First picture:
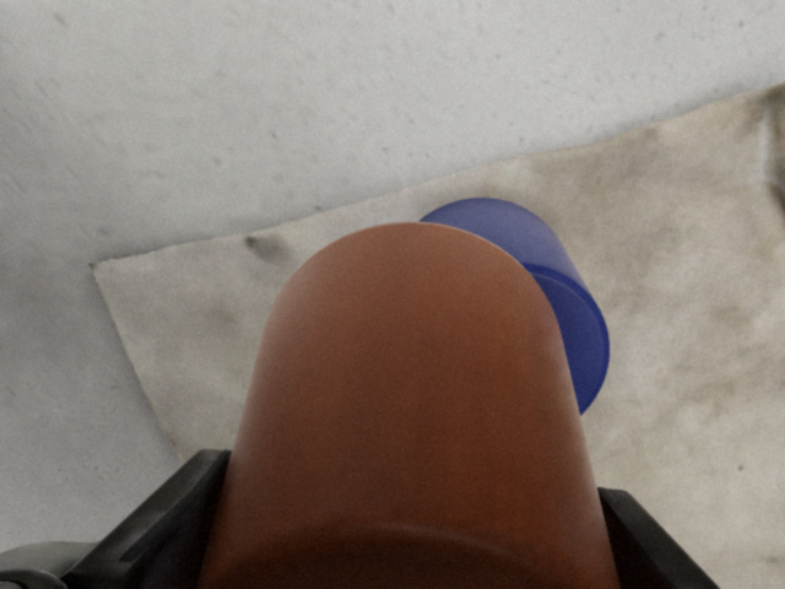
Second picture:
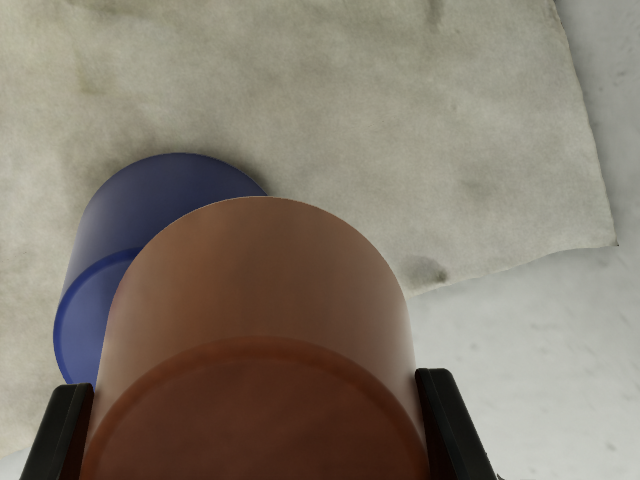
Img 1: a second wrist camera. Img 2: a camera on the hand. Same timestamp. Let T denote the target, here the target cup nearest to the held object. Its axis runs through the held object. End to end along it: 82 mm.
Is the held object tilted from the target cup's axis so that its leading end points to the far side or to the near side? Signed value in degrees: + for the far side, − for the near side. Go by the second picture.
+6
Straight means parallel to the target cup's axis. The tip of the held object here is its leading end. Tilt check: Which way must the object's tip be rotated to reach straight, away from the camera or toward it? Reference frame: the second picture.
The tip must be rotated 6° toward the camera.
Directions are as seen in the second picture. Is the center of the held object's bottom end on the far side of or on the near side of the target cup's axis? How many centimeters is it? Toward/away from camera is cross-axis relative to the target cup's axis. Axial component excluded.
Near side, 0.7 cm
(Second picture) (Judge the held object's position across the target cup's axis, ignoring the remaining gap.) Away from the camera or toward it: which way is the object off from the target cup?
toward
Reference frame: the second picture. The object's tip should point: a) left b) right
a
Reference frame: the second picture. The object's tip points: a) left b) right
b
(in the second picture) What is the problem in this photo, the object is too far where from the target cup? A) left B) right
B
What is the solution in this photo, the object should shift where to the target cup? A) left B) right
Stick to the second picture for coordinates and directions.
A
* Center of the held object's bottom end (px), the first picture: (410, 365)
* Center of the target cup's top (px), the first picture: (513, 360)
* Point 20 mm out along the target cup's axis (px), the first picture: (529, 392)
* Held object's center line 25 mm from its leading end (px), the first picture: (409, 420)
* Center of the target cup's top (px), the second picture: (154, 345)
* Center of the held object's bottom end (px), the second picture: (260, 344)
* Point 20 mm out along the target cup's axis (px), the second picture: (143, 379)
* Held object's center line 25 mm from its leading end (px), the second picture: (260, 378)
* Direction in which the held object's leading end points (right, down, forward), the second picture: [-0.07, -0.17, 0.98]
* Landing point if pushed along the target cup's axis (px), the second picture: (260, 335)
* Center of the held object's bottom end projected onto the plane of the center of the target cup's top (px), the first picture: (410, 357)
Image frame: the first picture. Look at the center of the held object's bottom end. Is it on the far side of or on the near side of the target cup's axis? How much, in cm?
Near side, 0.8 cm
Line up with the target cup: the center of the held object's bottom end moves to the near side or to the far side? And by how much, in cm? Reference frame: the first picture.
Far side, 0.8 cm
